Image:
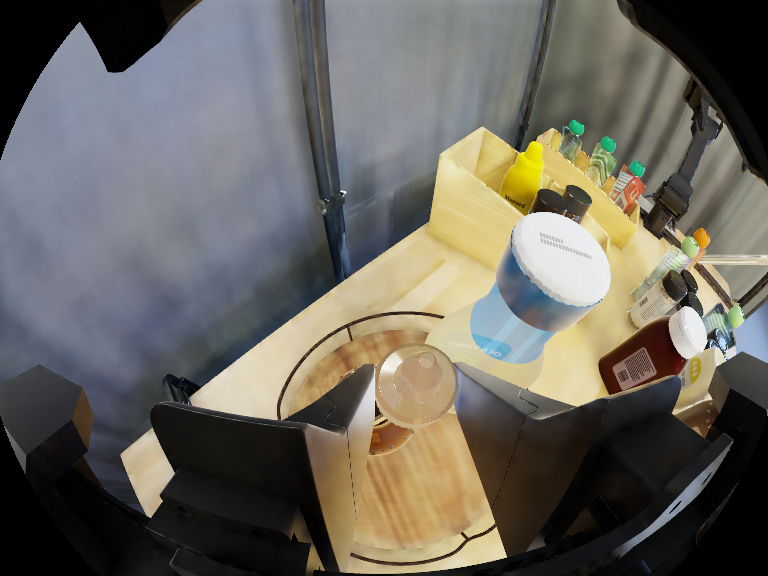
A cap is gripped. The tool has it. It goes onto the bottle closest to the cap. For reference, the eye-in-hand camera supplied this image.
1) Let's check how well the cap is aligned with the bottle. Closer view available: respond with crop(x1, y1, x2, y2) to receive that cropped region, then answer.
crop(260, 306, 530, 576)
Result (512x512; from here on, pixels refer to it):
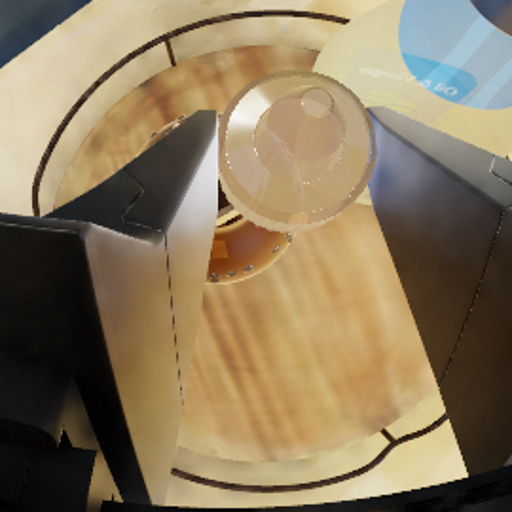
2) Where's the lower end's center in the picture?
(289, 162)
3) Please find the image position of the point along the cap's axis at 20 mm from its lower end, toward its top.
(301, 136)
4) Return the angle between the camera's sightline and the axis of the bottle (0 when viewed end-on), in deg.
13
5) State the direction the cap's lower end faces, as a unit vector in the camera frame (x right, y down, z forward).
[-0.01, 0.56, 0.83]
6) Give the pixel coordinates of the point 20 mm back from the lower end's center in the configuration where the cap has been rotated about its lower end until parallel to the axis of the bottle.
(300, 136)
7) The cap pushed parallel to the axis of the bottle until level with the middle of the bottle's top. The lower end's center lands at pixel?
(287, 166)
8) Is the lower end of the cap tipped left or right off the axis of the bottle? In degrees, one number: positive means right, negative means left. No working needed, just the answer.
0
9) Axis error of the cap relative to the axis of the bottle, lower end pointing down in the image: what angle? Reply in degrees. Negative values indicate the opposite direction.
0
